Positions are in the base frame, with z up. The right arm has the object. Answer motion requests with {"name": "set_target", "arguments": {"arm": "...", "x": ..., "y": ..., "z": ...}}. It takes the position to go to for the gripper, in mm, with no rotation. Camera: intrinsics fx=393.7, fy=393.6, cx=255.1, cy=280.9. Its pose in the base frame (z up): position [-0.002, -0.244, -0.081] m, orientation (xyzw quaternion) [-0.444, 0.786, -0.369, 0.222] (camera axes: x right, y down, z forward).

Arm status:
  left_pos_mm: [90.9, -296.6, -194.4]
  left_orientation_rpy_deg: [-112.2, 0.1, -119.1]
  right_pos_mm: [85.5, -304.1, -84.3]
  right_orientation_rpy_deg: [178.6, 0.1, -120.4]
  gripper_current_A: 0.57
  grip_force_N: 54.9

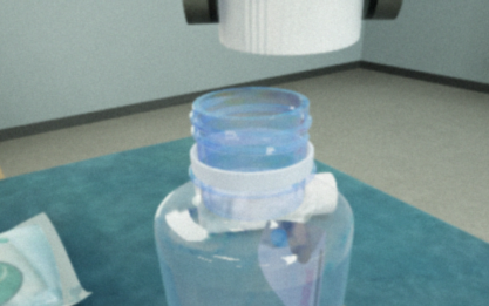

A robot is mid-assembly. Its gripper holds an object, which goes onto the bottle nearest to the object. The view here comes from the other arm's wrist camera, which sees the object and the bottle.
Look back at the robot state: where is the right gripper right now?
[85.5, -304.1, -84.3]
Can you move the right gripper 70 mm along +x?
{"name": "set_target", "arguments": {"arm": "right", "x": 155.5, "y": -304.1, "z": -84.3}}
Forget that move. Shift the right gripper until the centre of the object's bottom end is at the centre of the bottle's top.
{"name": "set_target", "arguments": {"arm": "right", "x": 84.6, "y": -293.1, "z": -96.2}}
